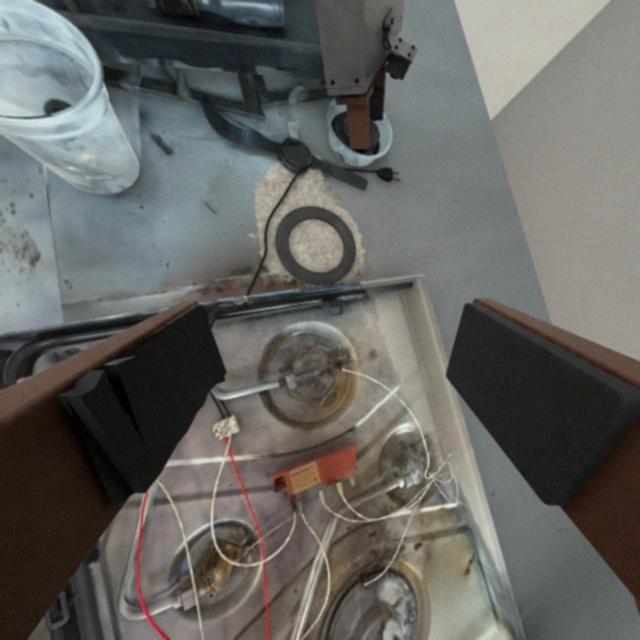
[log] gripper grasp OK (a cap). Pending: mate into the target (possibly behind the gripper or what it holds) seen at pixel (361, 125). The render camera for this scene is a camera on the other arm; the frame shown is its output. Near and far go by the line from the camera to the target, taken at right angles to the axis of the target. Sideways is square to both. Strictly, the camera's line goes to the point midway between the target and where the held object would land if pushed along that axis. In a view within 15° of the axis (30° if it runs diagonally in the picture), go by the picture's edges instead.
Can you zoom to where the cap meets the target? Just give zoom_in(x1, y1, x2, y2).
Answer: zoom_in(270, 70, 430, 230)
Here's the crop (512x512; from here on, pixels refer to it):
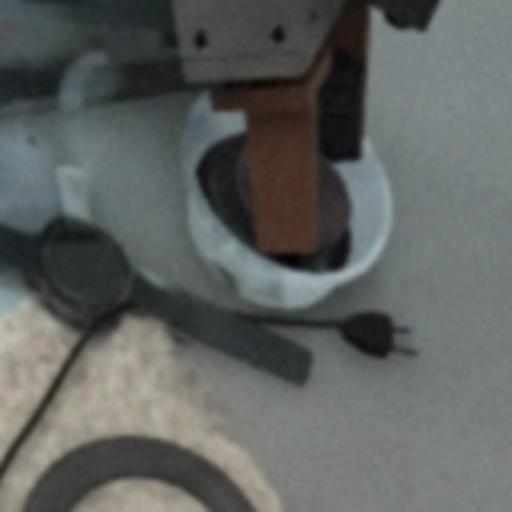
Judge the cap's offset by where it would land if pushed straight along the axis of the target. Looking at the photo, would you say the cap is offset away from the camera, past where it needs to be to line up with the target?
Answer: No
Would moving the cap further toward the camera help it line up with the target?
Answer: No
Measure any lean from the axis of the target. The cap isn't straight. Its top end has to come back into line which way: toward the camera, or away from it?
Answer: toward
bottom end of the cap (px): (292, 197)
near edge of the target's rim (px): (257, 254)
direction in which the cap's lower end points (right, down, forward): [-0.28, 0.19, 0.94]
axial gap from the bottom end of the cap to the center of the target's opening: 12.7 mm
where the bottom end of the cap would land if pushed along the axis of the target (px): (281, 222)
